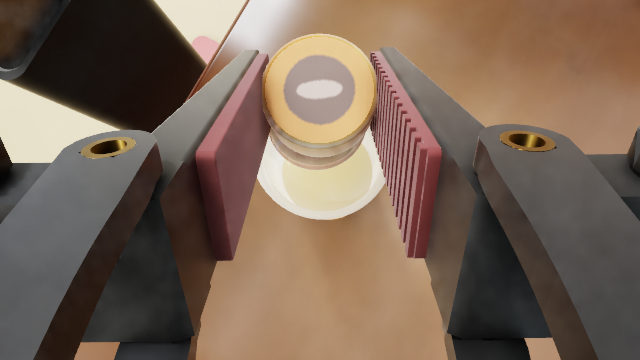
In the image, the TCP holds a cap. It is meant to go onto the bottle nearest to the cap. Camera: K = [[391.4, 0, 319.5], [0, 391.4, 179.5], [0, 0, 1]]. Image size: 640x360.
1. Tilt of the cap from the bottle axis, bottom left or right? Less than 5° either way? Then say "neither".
neither
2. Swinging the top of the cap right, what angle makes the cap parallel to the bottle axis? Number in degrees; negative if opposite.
-1.5
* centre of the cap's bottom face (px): (320, 104)
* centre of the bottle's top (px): (316, 116)
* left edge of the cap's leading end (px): (266, 112)
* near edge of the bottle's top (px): (324, 164)
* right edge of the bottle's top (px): (365, 107)
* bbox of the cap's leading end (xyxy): [266, 52, 373, 157]
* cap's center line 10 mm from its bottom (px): (319, 93)
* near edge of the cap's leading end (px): (328, 156)
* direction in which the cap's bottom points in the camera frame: [0.01, 0.09, 1.00]
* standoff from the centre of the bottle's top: 12.9 mm
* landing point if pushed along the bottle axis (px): (321, 115)
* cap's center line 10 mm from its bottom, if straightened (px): (318, 93)
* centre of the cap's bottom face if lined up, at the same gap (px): (313, 104)
